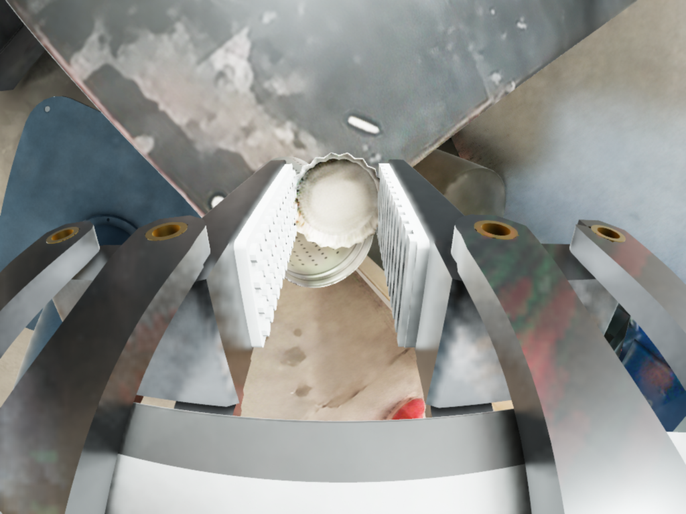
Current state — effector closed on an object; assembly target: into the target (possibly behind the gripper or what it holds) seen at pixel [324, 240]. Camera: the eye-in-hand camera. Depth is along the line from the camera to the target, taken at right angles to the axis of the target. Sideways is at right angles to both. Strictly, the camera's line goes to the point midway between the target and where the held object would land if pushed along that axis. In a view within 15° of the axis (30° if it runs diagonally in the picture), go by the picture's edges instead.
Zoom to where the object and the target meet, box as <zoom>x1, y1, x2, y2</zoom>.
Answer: <zoom>150, 0, 480, 330</zoom>
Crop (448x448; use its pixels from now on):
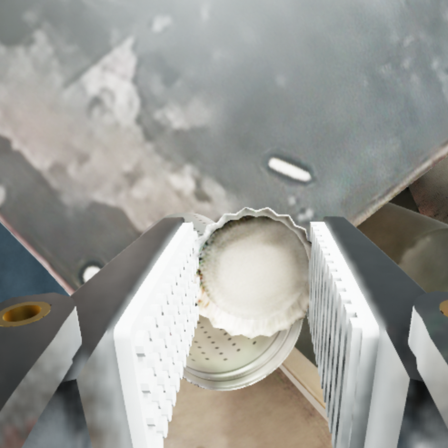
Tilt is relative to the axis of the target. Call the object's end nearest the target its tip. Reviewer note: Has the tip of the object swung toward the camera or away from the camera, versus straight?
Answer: The tip has swung 17° away from the camera.
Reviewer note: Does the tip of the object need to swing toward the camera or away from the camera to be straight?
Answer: The tip needs to swing 17° toward the camera.
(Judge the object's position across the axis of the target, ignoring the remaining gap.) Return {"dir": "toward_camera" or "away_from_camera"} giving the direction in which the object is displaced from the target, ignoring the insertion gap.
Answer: {"dir": "toward_camera"}
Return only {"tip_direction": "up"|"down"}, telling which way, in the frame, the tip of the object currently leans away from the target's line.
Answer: {"tip_direction": "up"}
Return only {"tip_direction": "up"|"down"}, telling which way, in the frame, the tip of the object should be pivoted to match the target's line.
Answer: {"tip_direction": "down"}
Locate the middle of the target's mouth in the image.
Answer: (237, 326)
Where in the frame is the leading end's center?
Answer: (253, 267)
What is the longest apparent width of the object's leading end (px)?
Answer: 114 px
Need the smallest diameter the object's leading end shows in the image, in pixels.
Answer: 107 px
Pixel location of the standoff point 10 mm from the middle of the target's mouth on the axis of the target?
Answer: (252, 344)
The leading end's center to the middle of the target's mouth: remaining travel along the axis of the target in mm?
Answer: 7.7 mm
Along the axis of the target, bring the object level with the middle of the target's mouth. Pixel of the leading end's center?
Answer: (240, 257)
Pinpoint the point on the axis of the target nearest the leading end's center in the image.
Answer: (249, 339)
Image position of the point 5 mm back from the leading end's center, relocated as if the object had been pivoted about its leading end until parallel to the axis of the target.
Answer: (263, 274)
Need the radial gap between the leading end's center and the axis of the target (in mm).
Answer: 17.9 mm
